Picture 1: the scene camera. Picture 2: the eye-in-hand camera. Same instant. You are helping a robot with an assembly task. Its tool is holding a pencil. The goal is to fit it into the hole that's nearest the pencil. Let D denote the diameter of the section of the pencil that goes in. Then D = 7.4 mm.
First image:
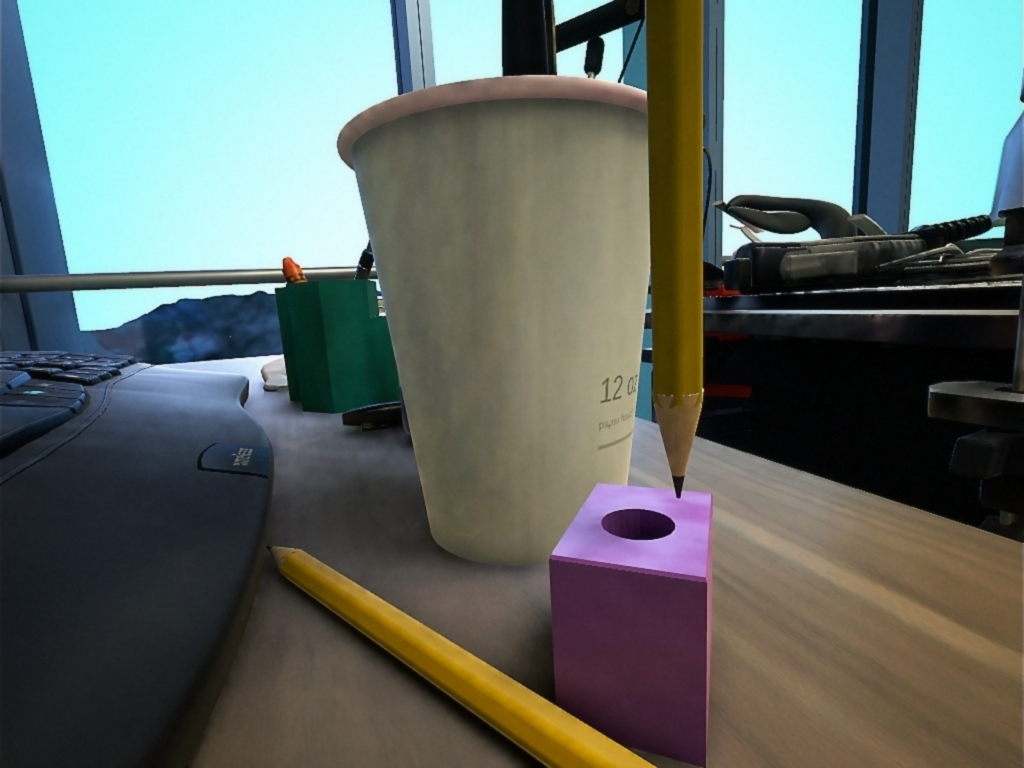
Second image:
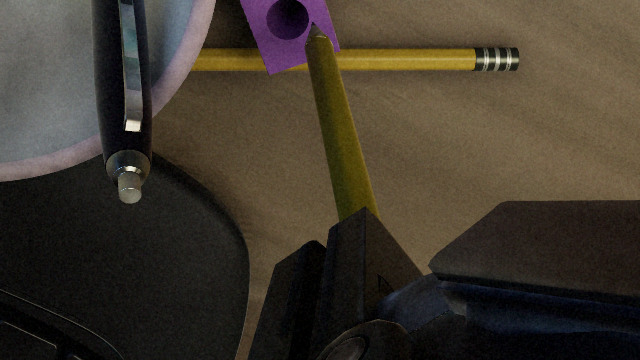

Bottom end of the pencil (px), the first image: (678, 497)
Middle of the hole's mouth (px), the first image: (637, 523)
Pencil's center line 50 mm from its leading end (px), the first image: (675, 156)
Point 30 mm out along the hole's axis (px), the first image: (634, 343)
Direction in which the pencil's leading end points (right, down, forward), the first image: [0.08, 0.97, 0.22]
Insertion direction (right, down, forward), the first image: [0.06, 0.99, 0.16]
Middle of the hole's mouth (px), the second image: (287, 19)
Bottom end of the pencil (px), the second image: (312, 22)
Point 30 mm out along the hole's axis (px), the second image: (293, 59)
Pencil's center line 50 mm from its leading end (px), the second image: (334, 112)
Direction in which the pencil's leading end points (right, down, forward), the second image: [-0.10, -0.57, 0.82]
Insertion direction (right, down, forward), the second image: [-0.08, -0.51, 0.85]
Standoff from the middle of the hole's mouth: 5.7 mm
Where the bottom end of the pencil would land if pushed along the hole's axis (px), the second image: (311, 16)
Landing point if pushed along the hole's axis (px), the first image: (678, 531)
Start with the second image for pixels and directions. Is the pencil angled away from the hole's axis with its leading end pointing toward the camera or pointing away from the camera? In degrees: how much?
Toward, 3.8°
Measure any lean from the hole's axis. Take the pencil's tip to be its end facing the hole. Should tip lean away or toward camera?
away
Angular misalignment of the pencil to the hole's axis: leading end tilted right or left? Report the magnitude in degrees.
Left, 0.6°
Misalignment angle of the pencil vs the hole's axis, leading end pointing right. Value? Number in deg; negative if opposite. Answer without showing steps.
-0.6
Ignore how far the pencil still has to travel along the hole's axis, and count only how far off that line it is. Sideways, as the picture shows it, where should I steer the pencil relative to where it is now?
Further left
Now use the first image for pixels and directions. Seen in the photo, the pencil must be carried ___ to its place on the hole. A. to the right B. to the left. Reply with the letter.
B
